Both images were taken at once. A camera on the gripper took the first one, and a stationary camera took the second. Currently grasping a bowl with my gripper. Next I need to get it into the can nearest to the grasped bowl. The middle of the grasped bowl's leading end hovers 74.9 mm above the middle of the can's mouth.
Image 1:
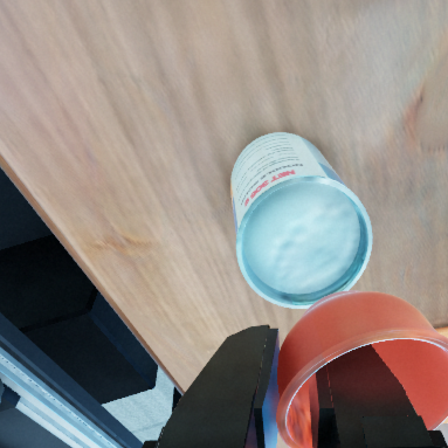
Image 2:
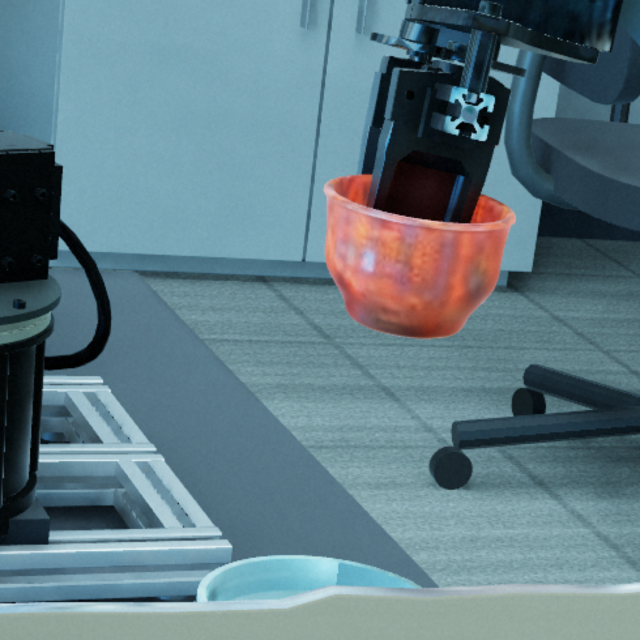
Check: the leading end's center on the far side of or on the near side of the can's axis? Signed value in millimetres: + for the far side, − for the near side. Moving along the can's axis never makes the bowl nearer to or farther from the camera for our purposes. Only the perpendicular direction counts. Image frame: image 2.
5.7

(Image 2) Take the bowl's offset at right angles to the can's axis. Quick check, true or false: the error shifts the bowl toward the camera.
False
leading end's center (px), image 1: (341, 329)
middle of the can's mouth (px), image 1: (306, 251)
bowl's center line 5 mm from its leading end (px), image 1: (345, 340)
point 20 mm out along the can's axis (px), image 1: (315, 273)
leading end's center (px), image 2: (403, 324)
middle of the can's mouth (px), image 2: (322, 601)
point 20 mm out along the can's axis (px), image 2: (331, 530)
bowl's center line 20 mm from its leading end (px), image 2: (414, 246)
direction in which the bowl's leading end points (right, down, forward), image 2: [-0.18, 0.91, 0.38]
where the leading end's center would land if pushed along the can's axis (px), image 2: (368, 599)
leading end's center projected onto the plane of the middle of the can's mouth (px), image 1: (298, 225)

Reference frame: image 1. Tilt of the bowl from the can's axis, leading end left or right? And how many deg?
0°

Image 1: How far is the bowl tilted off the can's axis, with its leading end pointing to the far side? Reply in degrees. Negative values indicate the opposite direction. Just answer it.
0
